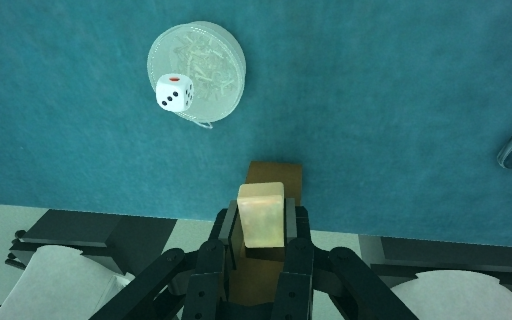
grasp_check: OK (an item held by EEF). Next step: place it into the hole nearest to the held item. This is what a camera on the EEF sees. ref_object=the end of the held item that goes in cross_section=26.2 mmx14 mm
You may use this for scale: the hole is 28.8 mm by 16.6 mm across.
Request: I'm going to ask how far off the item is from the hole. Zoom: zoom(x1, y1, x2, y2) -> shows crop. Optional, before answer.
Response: zoom(190, 170, 320, 300)
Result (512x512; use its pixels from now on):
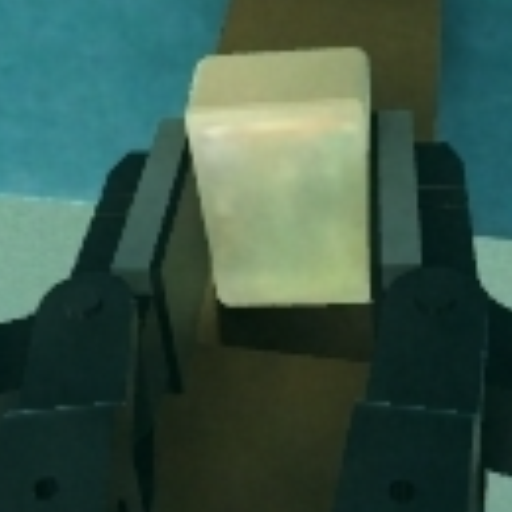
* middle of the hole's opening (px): [289, 308]
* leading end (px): [298, 276]
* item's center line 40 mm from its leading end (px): [274, 91]
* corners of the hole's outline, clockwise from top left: [212, 258], [380, 276], [373, 364], [193, 342]
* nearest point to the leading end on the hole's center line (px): [289, 300]
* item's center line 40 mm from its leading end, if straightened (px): [297, 104]
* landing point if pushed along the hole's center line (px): [298, 285]

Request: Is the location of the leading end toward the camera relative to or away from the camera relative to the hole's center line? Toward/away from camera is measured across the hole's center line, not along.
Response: away

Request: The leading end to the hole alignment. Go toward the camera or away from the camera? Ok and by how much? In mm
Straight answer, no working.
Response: toward, 4.6 mm

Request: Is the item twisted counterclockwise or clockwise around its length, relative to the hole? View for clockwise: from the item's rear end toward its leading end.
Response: counterclockwise

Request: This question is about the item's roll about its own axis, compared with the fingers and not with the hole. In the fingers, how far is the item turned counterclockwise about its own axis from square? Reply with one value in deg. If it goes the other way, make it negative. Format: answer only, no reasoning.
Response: 0

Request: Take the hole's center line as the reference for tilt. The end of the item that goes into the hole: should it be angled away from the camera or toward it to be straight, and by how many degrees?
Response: Away from the camera, 4°

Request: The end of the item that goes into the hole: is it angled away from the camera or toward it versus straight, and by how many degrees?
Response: Toward the camera, 4°
